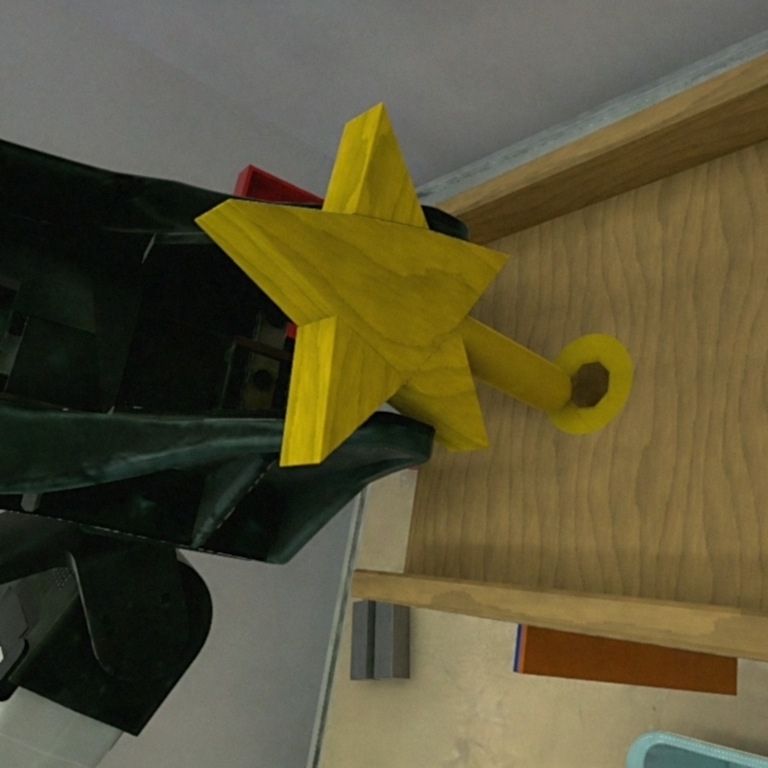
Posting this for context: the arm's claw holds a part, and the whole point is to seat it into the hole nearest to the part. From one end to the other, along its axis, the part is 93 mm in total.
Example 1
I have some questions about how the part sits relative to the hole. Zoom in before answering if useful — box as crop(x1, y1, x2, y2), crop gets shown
crop(380, 270, 620, 510)
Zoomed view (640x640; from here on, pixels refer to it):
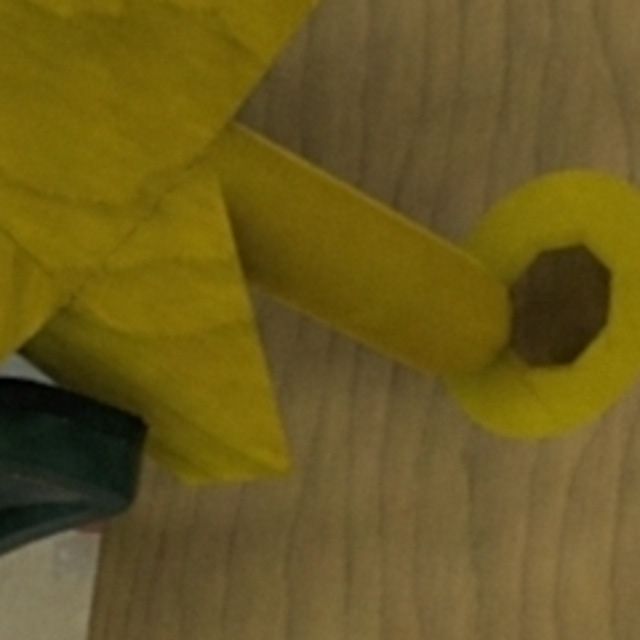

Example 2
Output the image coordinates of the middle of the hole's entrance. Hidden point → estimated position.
(548, 302)

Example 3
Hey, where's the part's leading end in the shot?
(473, 327)

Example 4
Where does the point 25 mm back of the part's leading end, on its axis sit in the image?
(291, 231)

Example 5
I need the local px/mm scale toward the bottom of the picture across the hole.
11.8

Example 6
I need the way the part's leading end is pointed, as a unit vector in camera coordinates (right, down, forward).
[0.72, 0.31, 0.62]

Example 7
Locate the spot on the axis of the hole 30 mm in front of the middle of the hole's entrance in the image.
(312, 187)

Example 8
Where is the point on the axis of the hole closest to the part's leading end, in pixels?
(532, 295)

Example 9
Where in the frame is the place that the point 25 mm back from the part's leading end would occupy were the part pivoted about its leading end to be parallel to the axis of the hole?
(276, 237)

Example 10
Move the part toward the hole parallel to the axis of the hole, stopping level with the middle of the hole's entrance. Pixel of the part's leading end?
(489, 335)

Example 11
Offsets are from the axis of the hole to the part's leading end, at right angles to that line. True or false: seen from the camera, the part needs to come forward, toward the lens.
True

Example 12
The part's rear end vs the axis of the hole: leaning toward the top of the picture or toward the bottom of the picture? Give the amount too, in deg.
up, 2°

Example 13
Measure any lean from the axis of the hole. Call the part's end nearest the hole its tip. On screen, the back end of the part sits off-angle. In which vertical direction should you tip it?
Down

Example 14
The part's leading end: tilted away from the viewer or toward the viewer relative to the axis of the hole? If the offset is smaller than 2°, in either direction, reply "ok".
away
